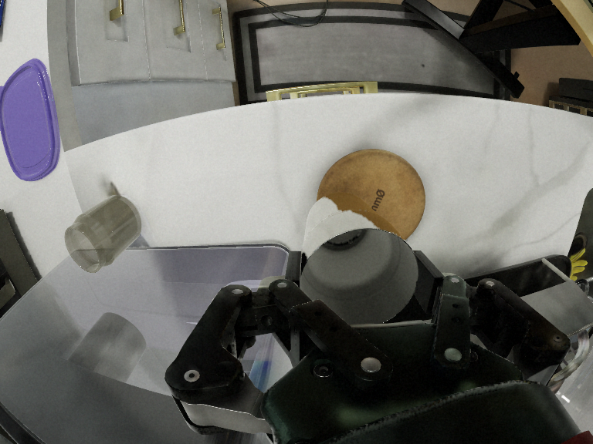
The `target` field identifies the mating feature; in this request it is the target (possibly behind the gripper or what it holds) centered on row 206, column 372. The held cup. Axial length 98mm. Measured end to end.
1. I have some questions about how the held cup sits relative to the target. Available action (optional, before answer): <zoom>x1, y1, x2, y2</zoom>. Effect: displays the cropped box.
<zoom>170, 60, 510, 400</zoom>
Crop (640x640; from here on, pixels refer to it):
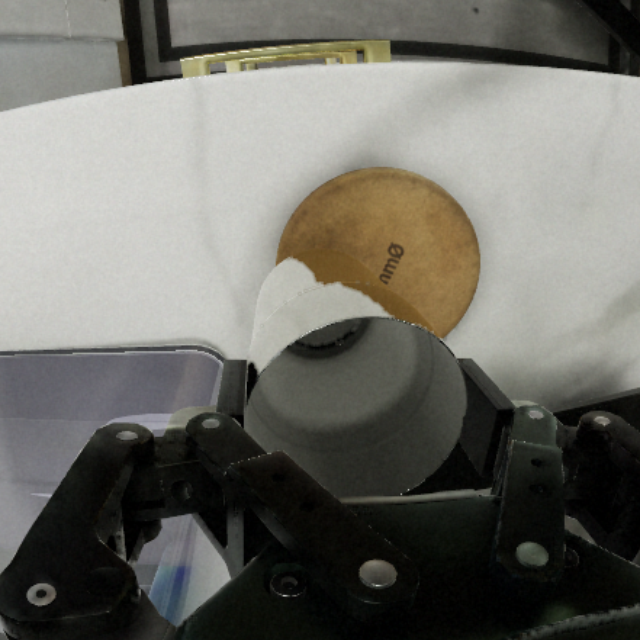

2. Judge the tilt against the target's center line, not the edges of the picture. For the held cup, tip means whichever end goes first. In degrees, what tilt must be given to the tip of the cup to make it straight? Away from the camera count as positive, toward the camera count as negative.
-3.9°

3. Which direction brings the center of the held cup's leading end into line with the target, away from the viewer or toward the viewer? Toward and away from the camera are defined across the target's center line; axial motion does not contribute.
toward

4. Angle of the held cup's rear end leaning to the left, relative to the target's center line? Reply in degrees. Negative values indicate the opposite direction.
-6.8

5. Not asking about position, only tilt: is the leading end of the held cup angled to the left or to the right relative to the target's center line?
left
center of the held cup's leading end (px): [317, 303]
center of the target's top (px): [381, 275]
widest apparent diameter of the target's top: 206 px
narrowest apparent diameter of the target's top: 190 px
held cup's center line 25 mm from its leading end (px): [324, 324]
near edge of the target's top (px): [361, 173]
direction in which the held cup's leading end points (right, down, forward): [0.01, -0.36, 0.93]
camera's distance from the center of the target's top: 24.7 cm
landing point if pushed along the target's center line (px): [316, 293]
